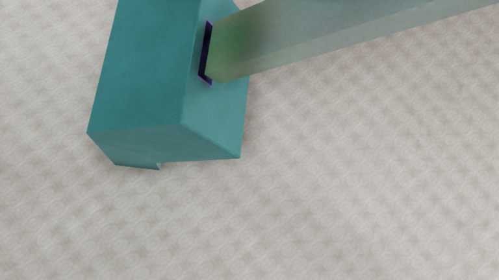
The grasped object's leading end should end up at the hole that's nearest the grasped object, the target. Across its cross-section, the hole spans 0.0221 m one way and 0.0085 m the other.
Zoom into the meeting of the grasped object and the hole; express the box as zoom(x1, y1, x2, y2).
zoom(130, 0, 410, 280)
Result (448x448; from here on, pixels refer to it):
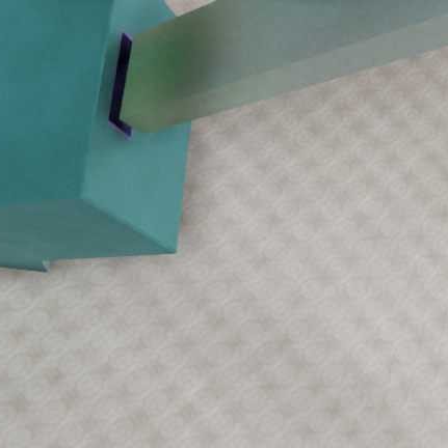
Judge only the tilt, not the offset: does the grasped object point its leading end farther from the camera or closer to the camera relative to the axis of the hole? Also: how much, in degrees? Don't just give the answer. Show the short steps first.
If it were straight, the grasped object would be seen about 59° from end-on
It's seen about 51° from end-on
Its rear end leans 59 - 51 = 8° closer to the camera, so its leading end points farther from the camera
=> 8° farther
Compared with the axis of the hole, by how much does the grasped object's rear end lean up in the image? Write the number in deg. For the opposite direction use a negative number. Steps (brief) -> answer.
Leading end at (138,84)
50 mm back along its center line: (344,11)
If it were straight, that would be at (362,39)
The difference has a component of 30.9 px up in the image
At about 5.66 px/mm, that's 30.9 / 5.66 = 5.5 mm
Its rear end leans asin(5.5 / 50) = 6° that way, so its leading end points down in the image
=> +6
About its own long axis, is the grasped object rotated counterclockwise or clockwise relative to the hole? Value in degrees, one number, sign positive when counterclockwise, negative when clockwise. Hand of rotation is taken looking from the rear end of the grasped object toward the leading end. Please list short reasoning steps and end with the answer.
Across its leading end, its midline runs from (131,127) to (144,43)
Matched to the hole, that would run from (132,127) to (143,43)
So it's rolled about 1° clockwise
=> -1
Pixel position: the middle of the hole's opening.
(126,84)
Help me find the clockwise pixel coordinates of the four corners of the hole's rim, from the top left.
(122,31), (142,52), (130,137), (108,119)
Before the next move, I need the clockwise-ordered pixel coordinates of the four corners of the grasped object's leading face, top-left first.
(132,34), (155,52), (143,134), (119,119)
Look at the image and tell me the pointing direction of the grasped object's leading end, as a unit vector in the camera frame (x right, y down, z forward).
[-0.78, 0.13, 0.61]
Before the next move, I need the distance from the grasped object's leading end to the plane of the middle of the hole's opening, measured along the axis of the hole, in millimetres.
2.5
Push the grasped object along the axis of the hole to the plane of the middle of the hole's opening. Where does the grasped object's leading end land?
(128,86)
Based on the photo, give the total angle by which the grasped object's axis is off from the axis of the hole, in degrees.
10
